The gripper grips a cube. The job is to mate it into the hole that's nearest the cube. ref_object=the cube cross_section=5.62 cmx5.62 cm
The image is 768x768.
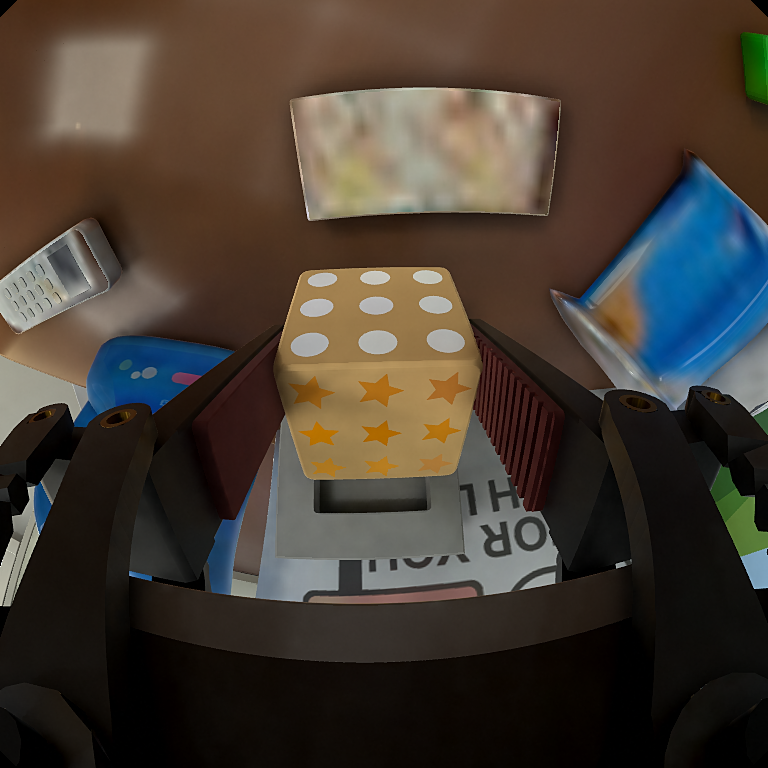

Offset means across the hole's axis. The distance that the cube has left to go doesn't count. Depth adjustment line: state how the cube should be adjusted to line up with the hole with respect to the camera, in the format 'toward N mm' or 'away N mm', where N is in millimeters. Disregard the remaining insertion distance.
toward 5 mm

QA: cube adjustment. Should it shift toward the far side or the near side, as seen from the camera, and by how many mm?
Near side, 5 mm

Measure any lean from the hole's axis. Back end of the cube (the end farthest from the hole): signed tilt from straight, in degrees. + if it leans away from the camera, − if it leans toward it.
19°

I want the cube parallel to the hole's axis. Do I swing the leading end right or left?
Right

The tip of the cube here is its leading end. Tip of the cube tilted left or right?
Left

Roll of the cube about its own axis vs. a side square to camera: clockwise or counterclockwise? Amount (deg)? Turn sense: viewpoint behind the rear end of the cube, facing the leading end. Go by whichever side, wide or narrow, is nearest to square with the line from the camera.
Counterclockwise, 1 degree

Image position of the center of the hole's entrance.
(370, 456)

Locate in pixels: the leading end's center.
(378, 421)

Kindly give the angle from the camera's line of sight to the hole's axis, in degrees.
15 degrees

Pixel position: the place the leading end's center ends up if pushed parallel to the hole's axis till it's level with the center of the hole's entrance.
(379, 446)

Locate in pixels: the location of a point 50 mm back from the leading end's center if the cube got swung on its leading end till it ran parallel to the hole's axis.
(375, 361)

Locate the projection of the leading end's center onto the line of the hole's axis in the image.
(367, 433)
